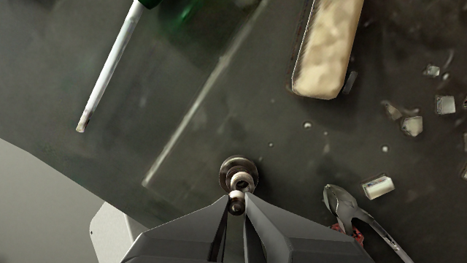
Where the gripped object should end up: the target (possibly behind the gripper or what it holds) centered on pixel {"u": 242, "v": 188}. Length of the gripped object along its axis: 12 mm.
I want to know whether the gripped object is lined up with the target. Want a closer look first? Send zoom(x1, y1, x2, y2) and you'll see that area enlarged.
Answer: zoom(170, 150, 270, 250)
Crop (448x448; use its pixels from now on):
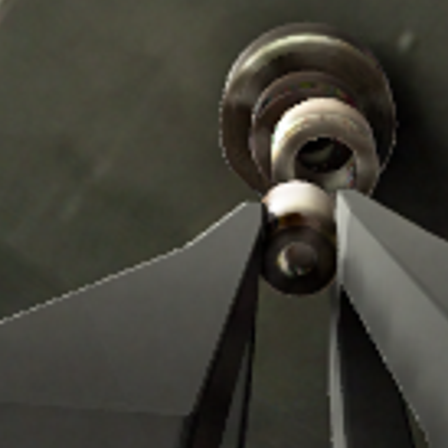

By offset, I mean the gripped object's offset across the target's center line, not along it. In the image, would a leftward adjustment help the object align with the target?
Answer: No

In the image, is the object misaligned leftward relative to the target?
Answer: Yes

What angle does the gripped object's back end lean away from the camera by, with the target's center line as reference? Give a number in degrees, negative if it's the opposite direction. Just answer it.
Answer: 1

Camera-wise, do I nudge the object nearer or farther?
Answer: nearer

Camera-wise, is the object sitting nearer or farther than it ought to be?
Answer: farther

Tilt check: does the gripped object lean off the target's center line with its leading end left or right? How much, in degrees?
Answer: 0°
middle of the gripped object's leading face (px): (297, 214)
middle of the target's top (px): (325, 171)
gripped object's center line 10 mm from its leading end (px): (297, 256)
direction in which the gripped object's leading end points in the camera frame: [0.02, -0.21, 0.98]
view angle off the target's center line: 27°
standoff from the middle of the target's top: 4 mm
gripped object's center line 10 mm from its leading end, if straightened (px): (297, 254)
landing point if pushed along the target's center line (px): (297, 200)
